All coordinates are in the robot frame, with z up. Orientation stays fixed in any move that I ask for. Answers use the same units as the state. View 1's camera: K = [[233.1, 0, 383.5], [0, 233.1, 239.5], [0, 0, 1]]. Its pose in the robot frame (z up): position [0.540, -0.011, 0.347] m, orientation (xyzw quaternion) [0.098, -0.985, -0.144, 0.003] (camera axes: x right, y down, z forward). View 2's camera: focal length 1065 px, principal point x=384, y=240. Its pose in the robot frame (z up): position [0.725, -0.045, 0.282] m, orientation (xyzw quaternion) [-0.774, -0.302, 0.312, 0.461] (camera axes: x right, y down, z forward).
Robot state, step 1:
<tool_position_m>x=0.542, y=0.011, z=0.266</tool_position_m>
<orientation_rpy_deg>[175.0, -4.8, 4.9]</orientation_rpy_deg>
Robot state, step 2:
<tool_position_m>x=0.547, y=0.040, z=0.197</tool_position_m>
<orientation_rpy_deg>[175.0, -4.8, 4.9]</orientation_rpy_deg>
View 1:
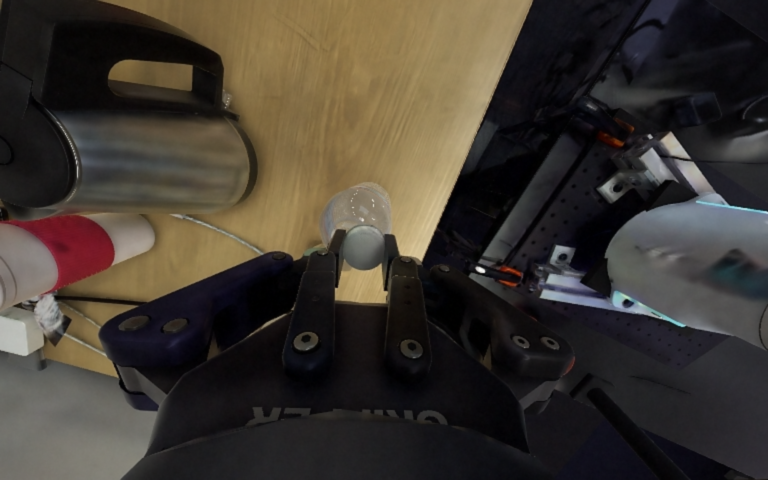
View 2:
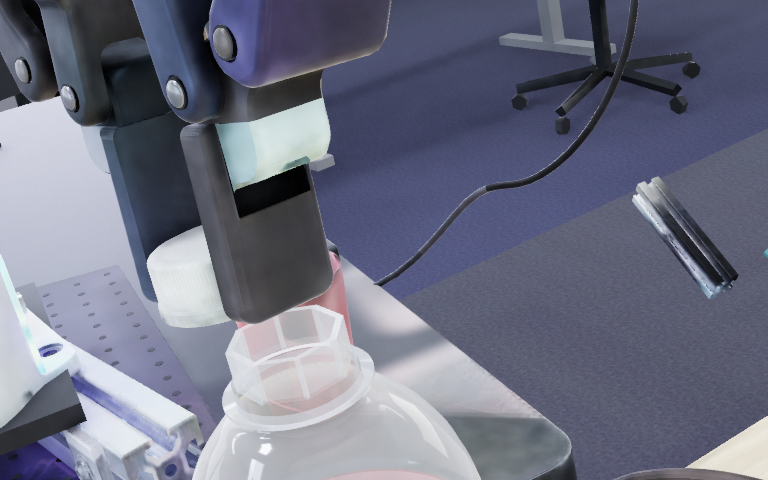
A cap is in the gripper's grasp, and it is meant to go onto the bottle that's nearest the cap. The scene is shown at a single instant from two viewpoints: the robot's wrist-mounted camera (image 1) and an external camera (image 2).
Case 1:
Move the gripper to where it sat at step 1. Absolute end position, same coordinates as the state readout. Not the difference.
x=0.542, y=0.011, z=0.266

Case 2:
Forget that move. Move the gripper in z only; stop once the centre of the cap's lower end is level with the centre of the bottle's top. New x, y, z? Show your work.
Now at x=0.547, y=0.040, z=0.197
Move by x=0.000, y=0.000, z=-0.006
x: 0.547 + 0.000 = 0.547
y: 0.040 + 0.000 = 0.040
z: 0.197 - 0.006 = 0.191
So: x=0.547, y=0.040, z=0.191

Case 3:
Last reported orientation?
[175.0, -4.8, 4.9]
